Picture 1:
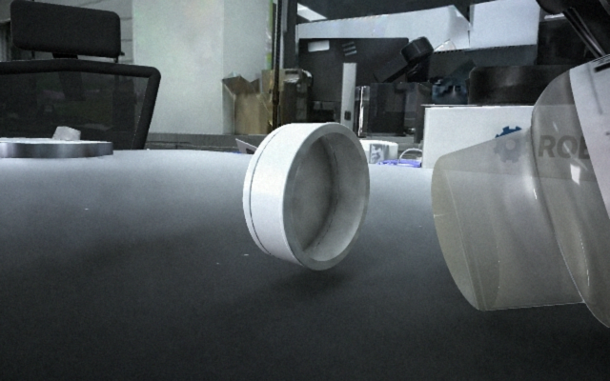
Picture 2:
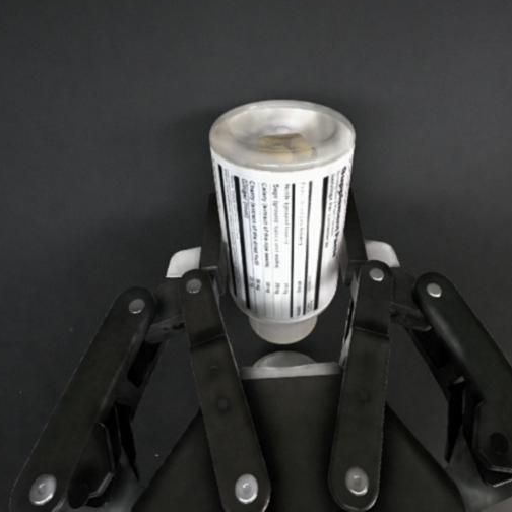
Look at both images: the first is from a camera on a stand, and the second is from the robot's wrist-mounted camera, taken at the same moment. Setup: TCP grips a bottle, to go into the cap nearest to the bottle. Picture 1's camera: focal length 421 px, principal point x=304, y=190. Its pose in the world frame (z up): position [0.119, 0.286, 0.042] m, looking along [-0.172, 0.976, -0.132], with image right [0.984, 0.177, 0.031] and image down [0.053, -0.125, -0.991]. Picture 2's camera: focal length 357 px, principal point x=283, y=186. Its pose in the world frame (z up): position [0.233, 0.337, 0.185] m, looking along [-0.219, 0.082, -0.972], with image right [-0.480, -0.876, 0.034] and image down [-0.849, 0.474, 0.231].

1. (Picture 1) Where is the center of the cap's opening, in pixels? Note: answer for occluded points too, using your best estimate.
x=332, y=197
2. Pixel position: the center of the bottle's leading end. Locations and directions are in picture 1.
x=468, y=229
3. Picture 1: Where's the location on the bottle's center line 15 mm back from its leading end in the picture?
x=541, y=214
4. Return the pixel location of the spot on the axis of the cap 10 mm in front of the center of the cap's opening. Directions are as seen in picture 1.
x=364, y=201
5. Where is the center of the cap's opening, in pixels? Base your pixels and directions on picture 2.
x=286, y=376
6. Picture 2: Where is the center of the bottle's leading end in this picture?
x=283, y=312
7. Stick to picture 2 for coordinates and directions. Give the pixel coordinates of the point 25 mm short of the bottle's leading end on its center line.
x=282, y=279
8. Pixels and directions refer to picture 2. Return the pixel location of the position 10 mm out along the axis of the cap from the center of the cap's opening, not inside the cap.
x=286, y=360
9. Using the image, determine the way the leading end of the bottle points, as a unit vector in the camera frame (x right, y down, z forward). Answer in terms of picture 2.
[0.00, 0.82, 0.57]
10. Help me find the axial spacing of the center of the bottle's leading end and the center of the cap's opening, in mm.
35.9
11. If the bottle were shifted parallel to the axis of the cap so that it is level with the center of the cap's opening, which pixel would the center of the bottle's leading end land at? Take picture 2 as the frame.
x=283, y=372
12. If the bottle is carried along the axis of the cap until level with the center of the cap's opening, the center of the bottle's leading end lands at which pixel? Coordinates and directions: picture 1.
x=335, y=208
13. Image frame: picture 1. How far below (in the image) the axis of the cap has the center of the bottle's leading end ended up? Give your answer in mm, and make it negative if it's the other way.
2.9
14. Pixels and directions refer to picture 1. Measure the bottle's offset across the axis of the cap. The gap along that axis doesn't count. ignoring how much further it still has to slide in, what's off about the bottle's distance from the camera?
it's too far
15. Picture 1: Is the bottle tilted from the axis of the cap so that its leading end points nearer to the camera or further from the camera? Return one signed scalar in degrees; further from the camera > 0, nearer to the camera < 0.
3
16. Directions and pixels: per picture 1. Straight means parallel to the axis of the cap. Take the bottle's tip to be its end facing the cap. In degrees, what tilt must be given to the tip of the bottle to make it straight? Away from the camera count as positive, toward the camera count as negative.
-3°
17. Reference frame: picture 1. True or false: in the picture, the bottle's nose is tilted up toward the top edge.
False
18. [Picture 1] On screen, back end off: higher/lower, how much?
Higher, 21°
